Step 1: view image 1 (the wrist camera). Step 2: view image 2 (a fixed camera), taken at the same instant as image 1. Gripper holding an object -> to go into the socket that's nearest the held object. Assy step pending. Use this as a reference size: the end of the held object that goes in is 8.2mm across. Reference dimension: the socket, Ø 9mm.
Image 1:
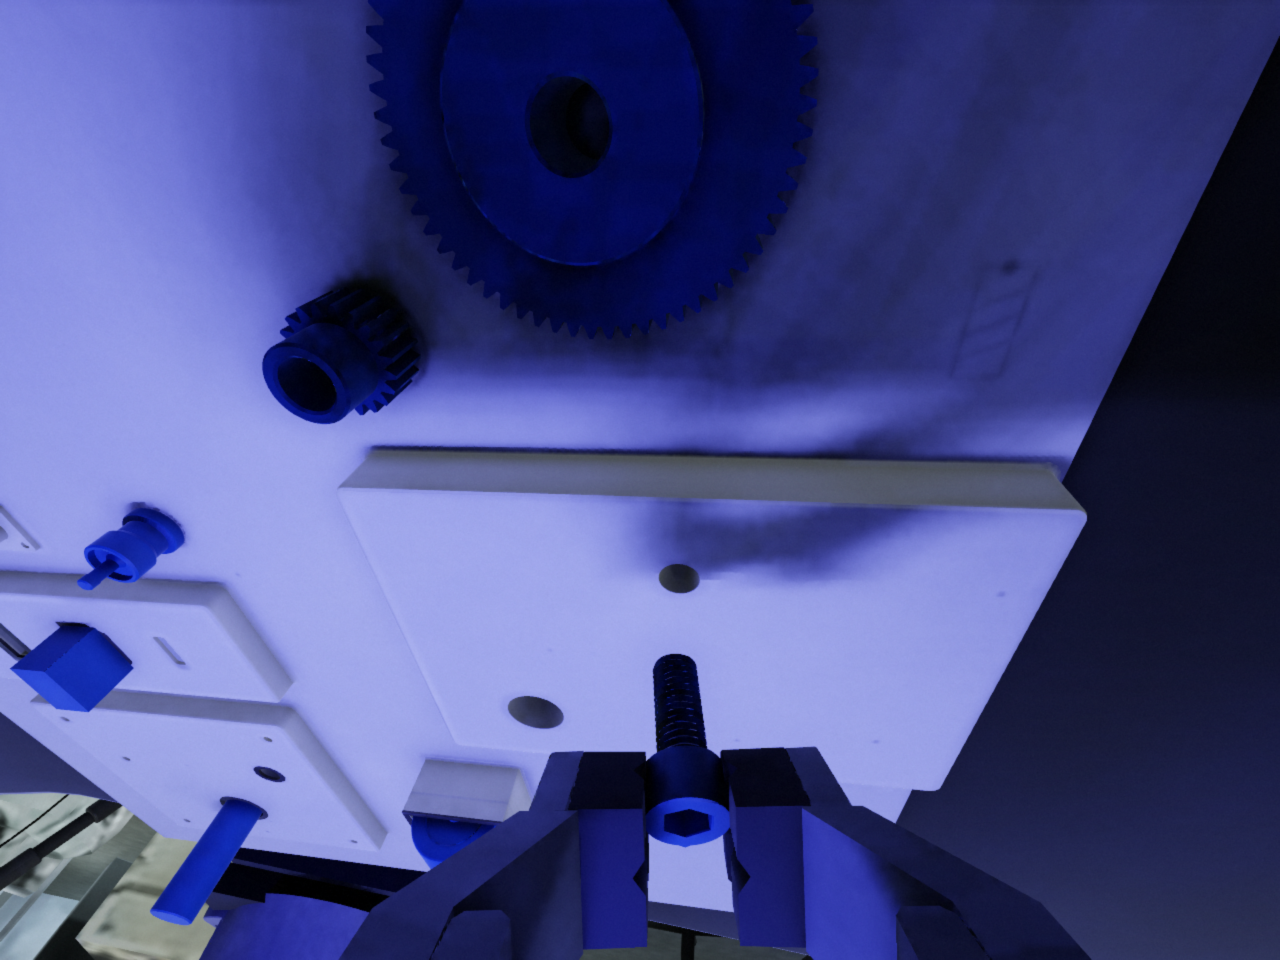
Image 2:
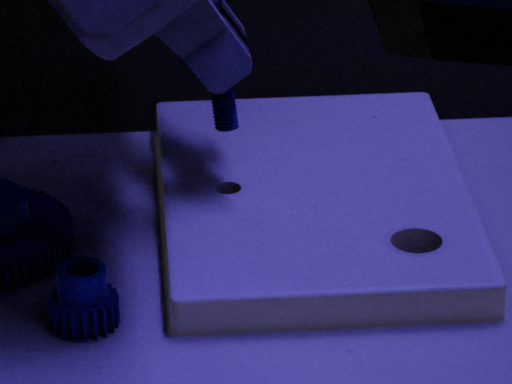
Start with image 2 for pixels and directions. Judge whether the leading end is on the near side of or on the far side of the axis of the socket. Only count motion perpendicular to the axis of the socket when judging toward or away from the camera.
far side
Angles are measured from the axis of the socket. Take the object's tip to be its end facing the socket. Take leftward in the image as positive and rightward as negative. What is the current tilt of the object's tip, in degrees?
-5.9°
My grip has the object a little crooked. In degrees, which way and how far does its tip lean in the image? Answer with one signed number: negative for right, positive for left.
-5.9°
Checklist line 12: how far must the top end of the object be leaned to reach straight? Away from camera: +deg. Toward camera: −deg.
-7.3°
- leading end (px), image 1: (674, 666)
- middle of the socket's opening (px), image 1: (679, 579)
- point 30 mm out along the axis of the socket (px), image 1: (668, 702)
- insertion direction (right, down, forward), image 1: [0.12, -0.58, 0.81]
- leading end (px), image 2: (227, 128)
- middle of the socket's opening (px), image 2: (227, 187)
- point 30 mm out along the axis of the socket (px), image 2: (226, 109)
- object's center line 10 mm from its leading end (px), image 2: (223, 100)
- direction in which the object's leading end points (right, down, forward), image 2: [0.11, 0.93, 0.34]
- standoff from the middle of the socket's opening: 22.6 mm
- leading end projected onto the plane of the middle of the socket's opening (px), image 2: (227, 186)
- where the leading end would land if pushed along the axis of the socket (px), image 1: (681, 579)
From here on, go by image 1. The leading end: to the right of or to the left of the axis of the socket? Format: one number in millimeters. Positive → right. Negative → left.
0.6
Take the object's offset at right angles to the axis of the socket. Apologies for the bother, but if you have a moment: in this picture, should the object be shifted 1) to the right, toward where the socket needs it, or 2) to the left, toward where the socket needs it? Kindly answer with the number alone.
2
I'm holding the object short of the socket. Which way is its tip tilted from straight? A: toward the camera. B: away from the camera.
B
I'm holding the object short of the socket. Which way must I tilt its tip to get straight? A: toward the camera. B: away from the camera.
A
